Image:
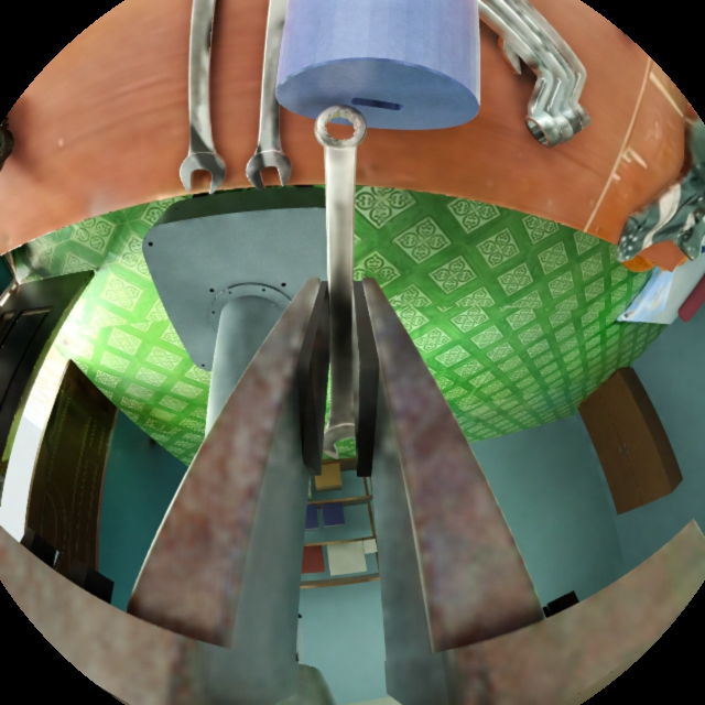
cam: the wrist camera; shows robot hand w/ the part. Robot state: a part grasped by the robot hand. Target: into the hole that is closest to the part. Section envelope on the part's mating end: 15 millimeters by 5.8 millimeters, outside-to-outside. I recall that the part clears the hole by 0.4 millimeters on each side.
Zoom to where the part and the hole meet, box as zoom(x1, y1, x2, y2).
zoom(230, 60, 480, 310)
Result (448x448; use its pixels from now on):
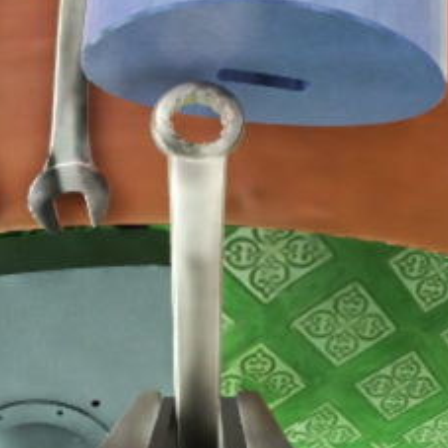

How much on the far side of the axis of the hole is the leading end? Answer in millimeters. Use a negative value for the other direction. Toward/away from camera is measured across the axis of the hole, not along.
-3.7

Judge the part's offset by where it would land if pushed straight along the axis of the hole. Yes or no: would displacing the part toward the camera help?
No

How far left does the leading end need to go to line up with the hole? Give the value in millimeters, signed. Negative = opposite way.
-10.7

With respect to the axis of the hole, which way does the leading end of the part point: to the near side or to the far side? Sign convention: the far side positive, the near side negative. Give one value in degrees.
0.7

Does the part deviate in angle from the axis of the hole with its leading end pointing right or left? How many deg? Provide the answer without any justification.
3.7° left

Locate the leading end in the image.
(197,83)

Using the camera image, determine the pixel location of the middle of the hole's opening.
(263,79)

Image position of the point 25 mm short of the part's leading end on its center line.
(197,221)

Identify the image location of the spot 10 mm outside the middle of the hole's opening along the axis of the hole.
(259,130)

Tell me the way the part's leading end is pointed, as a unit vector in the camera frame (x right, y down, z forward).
[0.00, -0.88, -0.47]

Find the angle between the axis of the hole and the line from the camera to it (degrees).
69.1

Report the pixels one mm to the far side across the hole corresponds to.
1.9

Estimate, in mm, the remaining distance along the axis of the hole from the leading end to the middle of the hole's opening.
3.0 mm

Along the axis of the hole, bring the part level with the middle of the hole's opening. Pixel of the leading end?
(199,68)
